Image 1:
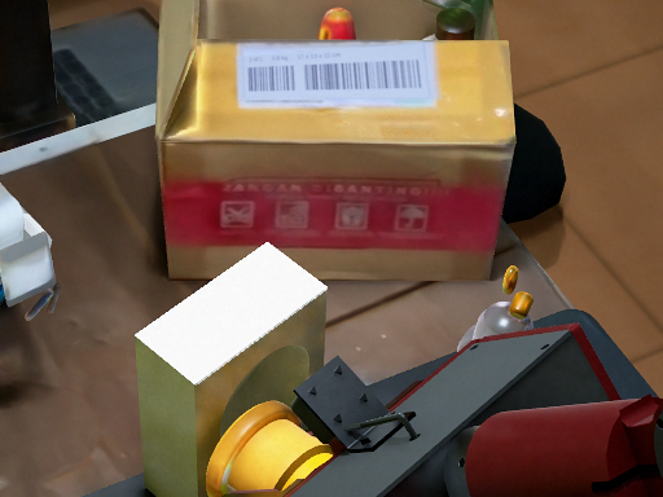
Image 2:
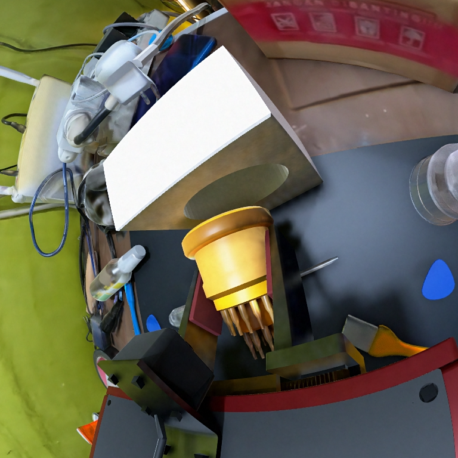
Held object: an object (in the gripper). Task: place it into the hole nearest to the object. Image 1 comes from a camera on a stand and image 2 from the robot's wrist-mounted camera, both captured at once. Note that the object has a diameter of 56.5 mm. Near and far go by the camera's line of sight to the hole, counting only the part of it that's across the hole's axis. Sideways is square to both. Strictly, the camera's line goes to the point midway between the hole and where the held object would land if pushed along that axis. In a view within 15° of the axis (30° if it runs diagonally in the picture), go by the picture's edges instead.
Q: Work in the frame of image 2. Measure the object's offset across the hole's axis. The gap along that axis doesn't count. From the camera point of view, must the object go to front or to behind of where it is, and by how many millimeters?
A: To front, 21.7 mm
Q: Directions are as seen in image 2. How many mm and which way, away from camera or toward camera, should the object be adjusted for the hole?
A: 21.7 mm toward the camera.
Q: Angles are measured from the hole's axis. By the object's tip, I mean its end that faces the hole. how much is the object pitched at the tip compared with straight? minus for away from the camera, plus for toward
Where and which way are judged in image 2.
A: -4°
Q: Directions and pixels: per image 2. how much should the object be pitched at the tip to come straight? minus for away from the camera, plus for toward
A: +4°
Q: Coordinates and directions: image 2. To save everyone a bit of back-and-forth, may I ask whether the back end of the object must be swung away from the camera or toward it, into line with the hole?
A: Away
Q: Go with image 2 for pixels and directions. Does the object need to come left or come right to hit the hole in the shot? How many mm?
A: Right, 13.2 mm
